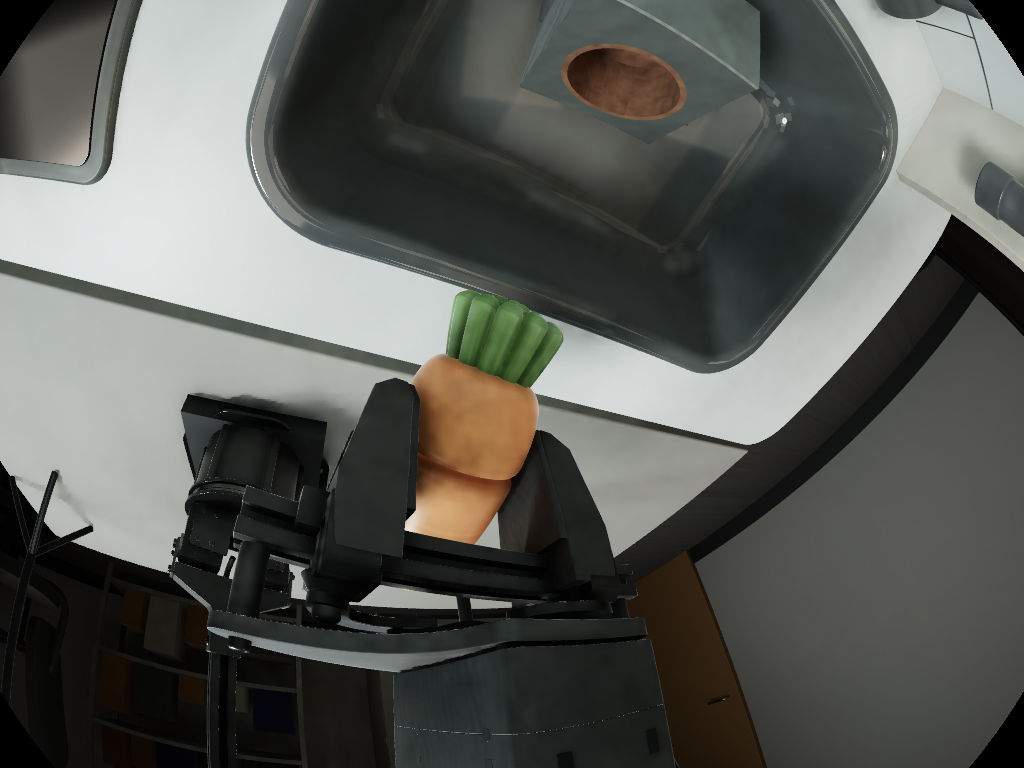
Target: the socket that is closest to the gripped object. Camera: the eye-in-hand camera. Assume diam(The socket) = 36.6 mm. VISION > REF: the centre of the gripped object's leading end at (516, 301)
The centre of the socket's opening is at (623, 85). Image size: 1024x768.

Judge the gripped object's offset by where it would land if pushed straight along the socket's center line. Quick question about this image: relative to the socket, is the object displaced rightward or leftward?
It's displaced leftward.

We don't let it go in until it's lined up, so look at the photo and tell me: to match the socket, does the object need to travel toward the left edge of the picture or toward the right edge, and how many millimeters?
Toward the right edge, 13.7 mm

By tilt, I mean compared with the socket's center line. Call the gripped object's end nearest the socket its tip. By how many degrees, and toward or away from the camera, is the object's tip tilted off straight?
3 degrees, away from the camera.

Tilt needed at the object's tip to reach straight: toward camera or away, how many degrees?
Toward, 3°

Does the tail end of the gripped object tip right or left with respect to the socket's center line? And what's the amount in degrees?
left, 8°

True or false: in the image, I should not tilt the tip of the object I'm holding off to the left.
False

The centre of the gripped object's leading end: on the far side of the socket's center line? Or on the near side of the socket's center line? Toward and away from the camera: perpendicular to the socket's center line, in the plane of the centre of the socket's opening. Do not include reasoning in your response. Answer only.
near side

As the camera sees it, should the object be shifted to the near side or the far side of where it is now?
the far side

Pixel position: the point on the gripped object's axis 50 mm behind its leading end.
(447, 468)

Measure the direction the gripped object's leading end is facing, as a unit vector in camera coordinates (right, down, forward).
[0.39, -0.92, -0.07]

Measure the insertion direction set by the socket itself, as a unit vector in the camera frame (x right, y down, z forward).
[0.26, -0.96, -0.12]

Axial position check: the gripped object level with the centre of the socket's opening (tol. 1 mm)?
no

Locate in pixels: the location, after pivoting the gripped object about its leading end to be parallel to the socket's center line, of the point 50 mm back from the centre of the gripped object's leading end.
(471, 473)

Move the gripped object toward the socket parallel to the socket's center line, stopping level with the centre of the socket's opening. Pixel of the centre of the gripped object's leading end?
(582, 69)

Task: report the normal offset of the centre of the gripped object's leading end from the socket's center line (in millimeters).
14.1 mm
